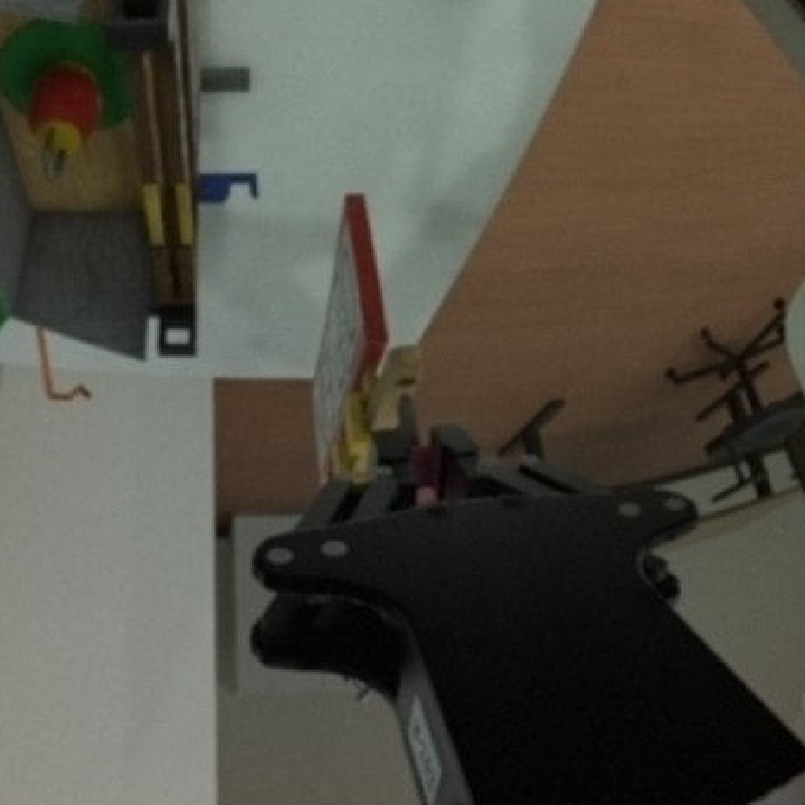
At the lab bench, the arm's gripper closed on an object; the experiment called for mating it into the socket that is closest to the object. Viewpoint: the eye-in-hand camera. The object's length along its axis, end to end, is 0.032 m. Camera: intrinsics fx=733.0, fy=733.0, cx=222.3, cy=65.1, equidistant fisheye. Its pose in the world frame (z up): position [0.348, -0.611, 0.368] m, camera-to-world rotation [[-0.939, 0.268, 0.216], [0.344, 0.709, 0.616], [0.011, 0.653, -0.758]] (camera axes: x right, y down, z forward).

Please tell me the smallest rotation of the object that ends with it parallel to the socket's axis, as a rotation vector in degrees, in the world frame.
[-1, -1, 0]
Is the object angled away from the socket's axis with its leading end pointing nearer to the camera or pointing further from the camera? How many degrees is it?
1 degree further
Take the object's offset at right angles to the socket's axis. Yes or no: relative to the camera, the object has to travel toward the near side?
No
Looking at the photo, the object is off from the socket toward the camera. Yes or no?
Yes
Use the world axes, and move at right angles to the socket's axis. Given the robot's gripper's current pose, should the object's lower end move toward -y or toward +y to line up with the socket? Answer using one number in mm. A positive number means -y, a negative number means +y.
-2.3
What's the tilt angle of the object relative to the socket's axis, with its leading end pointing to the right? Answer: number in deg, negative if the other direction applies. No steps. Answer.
1
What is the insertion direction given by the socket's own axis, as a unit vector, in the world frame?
[0.00, 0.00, -1.00]
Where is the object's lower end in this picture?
[404, 393]
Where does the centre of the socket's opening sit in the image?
[404, 382]
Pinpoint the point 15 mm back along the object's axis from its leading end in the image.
[410, 441]
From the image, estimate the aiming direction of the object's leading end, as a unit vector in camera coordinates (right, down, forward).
[0.02, -0.65, 0.76]
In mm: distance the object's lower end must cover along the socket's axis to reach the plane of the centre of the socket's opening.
4.5 mm
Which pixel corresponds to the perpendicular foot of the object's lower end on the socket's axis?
[406, 396]
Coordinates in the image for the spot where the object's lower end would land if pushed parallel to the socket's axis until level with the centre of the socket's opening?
[402, 380]
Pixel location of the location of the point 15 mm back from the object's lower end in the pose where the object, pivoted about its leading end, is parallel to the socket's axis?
[411, 441]
